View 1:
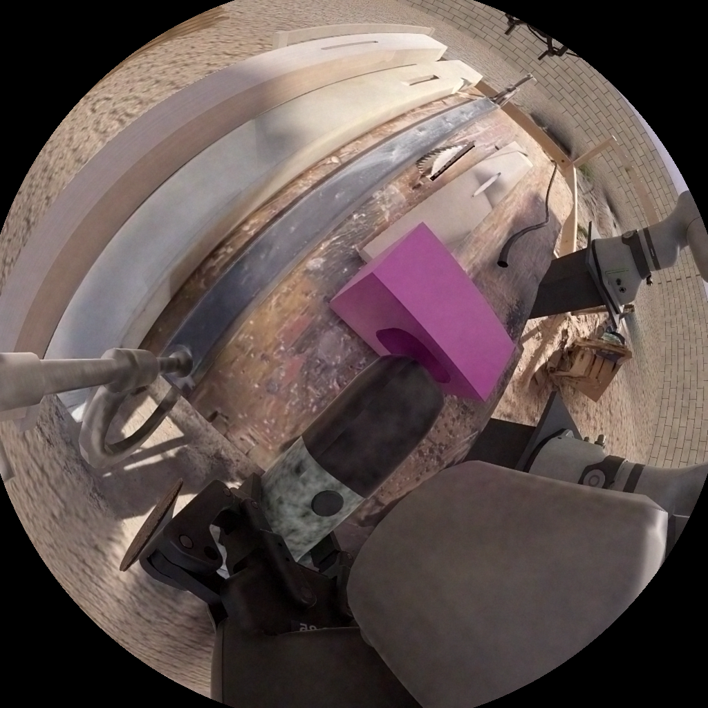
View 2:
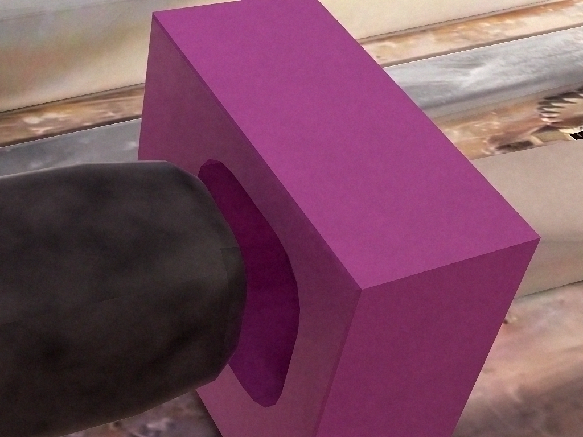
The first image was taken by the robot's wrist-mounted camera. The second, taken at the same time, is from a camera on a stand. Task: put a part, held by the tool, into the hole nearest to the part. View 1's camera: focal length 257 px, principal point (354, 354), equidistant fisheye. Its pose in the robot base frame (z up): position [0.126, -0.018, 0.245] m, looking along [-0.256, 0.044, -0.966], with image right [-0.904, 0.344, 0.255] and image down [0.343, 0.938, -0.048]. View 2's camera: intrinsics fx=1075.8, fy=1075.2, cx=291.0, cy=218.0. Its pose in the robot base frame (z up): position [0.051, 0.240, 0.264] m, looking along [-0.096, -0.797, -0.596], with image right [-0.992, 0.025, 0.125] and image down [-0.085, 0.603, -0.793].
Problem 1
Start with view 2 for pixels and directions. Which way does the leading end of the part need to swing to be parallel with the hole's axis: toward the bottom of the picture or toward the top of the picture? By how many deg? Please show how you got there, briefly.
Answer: Leading end at (210, 266)
30 mm back along its center line: (101, 291)
If it were straight, that would be at (104, 293)
The difference has a component of 3.4 px toward the top of the picture
At about 3.95 px/mm, that's 3.4 / 3.95 = 0.9 mm
Its tail end leans asin(0.9 / 30) = 2° that way, so its leading end points toward the bottom of the picture
Final answer: Up, 2°
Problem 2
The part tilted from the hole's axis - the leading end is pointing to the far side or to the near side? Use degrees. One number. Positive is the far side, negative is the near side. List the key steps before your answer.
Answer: If it were straight, the part would be seen about 67° from end-on
It's seen about 71° from end-on
Its tail end leans 71 - 67 = 4° to the far side, so its leading end points to the near side
Final answer: -4
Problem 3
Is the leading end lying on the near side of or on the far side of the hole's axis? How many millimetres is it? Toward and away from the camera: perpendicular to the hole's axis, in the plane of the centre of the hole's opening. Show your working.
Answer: View 2: leading end at (210, 266), hole at (237, 283)
View 1: leading end at (416, 374), hole at (411, 356)
Let g be the gap along the axis, d the offset away from view 2's camera, and s the offset downward in view 2
s ≈ -6.6 mm
In view 2 it looks 5.6 mm out along the axis: 0.91 g + 0.4 d = 5.6
In view 1 it looks 10.8 mm across the axis (right is positive): -0.91 d + 0.41 s = 10.8
Solving: g = 12.7 mm, d = -14.8 mm
Final answer: Near side, 14.8 mm
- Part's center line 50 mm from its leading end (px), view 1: (370, 427)
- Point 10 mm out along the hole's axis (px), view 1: (404, 366)
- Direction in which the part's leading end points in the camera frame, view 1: [0.68, -0.71, 0.20]
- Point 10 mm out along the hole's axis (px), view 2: (205, 292)
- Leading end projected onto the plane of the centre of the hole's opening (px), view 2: (252, 255)
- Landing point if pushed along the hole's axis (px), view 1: (426, 361)
